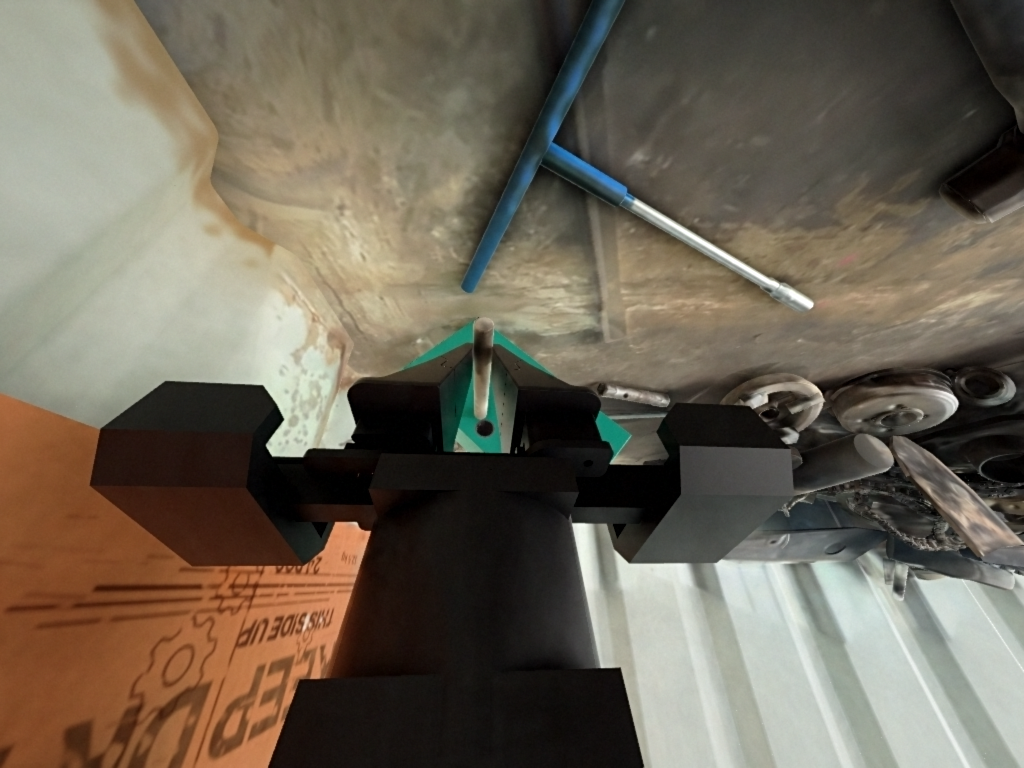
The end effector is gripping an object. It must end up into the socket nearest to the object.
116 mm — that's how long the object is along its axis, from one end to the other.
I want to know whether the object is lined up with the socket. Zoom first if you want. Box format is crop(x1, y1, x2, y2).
crop(420, 360, 520, 460)
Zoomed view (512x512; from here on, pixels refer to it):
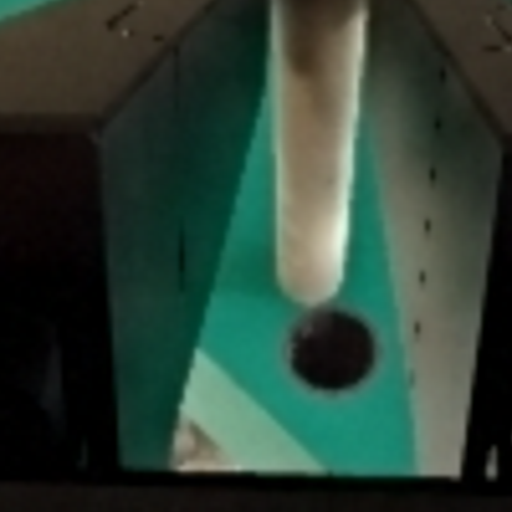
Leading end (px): (309, 277)
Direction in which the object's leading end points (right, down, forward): [-0.10, 0.46, 0.88]
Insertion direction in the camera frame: [-0.10, 0.54, 0.84]
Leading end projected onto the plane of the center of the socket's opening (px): (309, 293)
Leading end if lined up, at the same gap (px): (333, 335)
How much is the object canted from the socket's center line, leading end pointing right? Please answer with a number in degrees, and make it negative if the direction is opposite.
0
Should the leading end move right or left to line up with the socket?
Right
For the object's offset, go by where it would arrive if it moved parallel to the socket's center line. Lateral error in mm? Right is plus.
-4.1 mm
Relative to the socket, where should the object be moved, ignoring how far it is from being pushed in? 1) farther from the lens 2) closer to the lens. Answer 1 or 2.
2
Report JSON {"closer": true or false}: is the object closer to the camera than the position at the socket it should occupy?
{"closer": false}
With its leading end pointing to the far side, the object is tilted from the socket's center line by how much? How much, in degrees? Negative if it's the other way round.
5
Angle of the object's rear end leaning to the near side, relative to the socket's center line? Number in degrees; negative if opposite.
5
